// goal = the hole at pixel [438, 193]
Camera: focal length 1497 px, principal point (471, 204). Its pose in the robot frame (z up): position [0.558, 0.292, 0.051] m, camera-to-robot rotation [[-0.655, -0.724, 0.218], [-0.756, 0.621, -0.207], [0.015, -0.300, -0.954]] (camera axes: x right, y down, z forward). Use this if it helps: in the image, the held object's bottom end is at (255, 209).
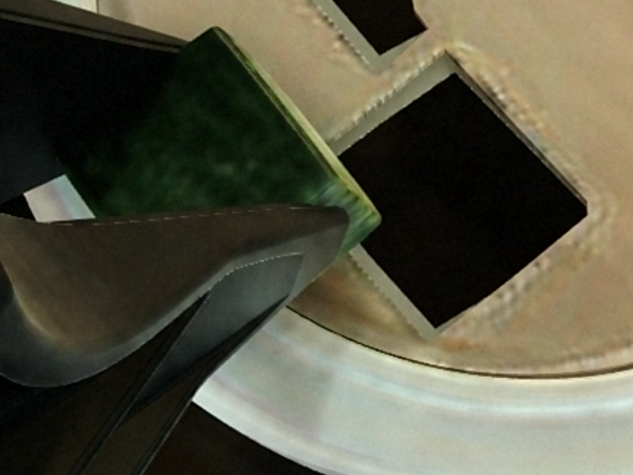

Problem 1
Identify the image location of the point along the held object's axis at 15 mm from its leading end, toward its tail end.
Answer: (225, 188)
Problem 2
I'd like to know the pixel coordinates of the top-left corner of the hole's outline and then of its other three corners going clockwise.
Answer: (282, 176), (446, 48), (595, 209), (431, 347)
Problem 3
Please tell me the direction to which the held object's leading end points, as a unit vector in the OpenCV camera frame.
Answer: [0.15, 0.20, 0.97]
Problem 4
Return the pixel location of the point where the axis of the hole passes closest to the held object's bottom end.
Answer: (438, 174)
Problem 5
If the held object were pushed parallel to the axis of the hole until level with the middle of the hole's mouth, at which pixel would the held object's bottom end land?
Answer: (262, 226)
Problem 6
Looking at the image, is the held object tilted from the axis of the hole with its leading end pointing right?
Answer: Yes
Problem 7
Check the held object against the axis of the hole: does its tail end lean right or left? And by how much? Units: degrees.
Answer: 10 degrees left
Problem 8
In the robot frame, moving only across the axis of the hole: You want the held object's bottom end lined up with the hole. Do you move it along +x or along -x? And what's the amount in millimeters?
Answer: 14.0 mm -x
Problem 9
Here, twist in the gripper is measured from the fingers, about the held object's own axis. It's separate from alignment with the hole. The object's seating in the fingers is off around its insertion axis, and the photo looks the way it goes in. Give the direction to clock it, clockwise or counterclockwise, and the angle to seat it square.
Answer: counterclockwise, 2°
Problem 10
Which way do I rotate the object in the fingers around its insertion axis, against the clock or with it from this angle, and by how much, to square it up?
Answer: Against the clock, 2°
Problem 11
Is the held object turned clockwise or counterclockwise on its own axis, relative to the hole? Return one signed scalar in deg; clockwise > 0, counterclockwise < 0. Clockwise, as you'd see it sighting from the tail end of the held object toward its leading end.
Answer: 3
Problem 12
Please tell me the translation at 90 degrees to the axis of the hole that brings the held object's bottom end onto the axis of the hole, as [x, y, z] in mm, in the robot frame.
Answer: [-14.0, -24.8, 0.0]
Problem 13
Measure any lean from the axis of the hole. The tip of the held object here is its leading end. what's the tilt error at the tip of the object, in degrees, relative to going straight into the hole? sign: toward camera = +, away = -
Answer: -4°
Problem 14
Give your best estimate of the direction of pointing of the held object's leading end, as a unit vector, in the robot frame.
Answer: [-0.03, -0.19, -0.98]
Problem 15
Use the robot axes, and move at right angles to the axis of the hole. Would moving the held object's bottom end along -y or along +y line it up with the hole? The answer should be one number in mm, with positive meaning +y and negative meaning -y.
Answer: -24.8
